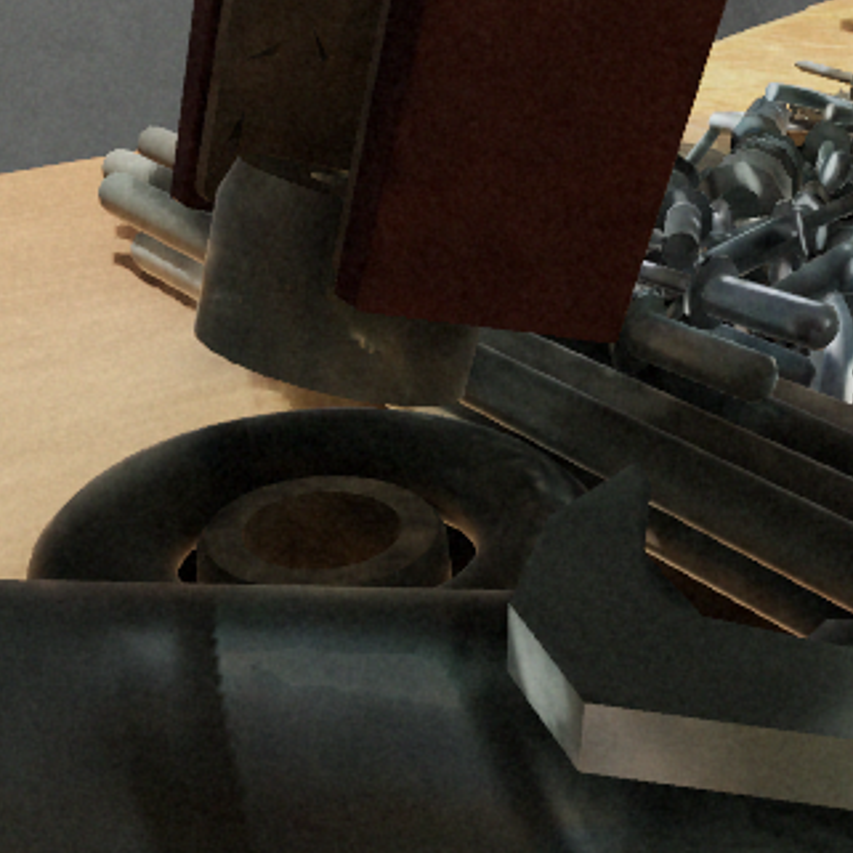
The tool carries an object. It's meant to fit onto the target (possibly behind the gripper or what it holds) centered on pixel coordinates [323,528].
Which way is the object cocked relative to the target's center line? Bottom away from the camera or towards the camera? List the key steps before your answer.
If it were straight, the object would be seen about 68° from end-on
It's seen about 76° from end-on
Its rear end leans 76 - 68 = 8° away from the camera, so its bottom points towards the camera
So: towards
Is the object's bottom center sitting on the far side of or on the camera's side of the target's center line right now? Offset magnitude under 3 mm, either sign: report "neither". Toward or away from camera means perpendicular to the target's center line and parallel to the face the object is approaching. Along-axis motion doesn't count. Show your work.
Bottom at (332,359), target at (323,528)
Gap along the axis ≈ 15.3 mm
Pushed straight on, it lands at (344,520)
Its miss has a component of 6.4 px away from the camera
Scale that way ≈ 5.48 px/mm
Offset = 6.4 / 5.48 = 1.2 mm
So: neither
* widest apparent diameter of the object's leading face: 279 px
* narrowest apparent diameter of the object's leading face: 65 px
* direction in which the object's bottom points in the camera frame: [-0.27, 0.90, 0.35]
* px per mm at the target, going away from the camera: 5.5
